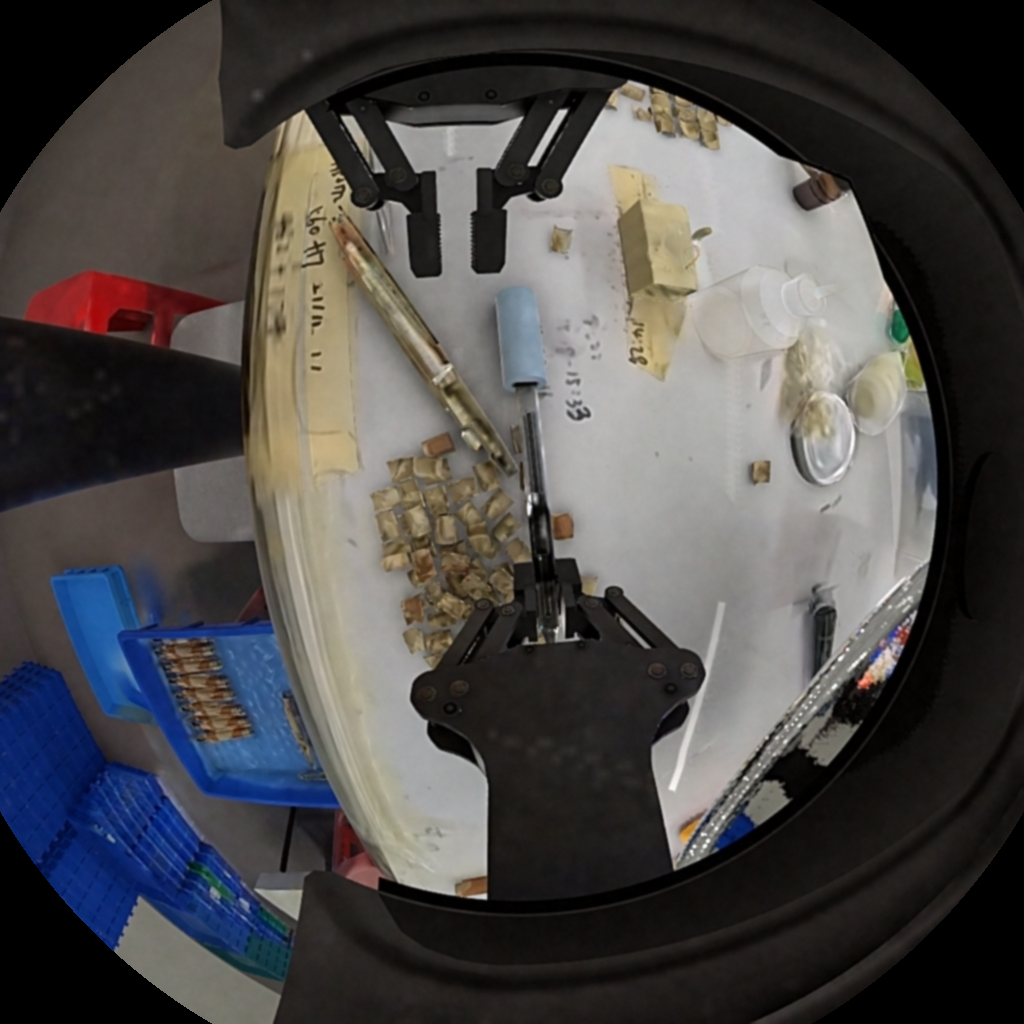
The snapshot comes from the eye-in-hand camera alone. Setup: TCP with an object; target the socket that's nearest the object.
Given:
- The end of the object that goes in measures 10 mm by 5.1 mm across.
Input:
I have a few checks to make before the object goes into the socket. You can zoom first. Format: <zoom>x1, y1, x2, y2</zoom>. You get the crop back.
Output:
<zoom>470, 360, 570, 460</zoom>
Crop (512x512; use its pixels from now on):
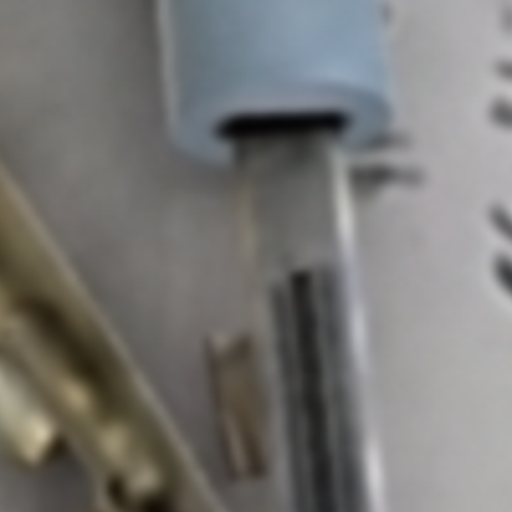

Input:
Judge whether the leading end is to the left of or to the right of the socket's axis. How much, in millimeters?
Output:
0 mm

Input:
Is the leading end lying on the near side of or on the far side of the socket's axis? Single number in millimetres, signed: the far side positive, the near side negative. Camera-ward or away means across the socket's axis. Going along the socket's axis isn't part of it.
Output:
2

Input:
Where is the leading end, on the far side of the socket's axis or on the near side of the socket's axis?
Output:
Far side

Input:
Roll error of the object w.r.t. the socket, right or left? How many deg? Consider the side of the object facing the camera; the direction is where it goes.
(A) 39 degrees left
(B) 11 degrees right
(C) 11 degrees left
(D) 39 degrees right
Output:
C

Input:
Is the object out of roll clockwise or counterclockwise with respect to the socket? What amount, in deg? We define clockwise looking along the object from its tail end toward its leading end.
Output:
11 degrees counterclockwise

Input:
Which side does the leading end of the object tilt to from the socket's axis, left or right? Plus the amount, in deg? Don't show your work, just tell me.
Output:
0 degrees

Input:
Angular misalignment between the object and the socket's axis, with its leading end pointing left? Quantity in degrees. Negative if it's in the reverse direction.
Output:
0

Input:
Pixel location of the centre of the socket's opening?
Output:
[283, 125]

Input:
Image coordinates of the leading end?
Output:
[287, 144]

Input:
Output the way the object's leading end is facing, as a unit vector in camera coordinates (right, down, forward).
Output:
[-0.09, -0.99, 0.08]

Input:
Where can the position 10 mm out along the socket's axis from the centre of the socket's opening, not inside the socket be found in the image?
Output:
[294, 227]

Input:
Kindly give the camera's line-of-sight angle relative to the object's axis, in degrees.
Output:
68

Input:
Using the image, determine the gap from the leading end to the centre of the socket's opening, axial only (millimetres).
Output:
1

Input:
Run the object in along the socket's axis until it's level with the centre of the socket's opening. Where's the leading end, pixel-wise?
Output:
[286, 134]
